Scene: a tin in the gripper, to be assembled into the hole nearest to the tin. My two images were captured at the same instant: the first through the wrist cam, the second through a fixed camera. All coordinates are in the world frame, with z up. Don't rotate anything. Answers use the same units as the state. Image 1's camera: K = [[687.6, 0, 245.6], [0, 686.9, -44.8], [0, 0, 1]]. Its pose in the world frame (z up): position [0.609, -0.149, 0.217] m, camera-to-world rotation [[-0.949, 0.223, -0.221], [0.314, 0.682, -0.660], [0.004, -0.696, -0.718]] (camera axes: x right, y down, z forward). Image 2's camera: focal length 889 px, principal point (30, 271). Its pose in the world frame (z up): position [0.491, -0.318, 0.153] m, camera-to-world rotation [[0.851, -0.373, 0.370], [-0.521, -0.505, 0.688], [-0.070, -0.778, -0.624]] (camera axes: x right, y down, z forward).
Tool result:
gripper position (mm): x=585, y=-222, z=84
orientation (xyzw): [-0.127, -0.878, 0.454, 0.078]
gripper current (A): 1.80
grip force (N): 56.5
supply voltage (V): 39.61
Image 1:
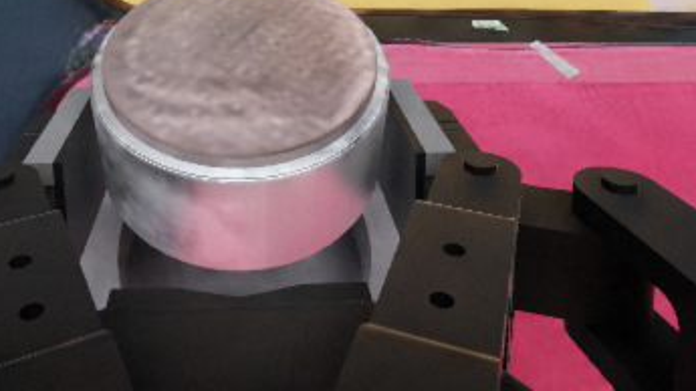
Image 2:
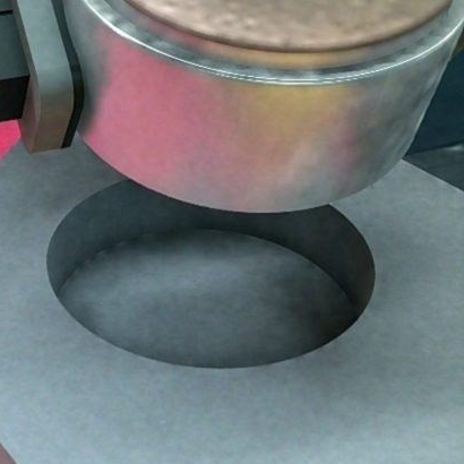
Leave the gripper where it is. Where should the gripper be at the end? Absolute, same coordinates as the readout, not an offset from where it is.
x=585, y=-222, z=84

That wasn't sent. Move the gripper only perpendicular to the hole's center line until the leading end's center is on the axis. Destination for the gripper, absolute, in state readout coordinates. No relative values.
x=586, y=-217, z=84
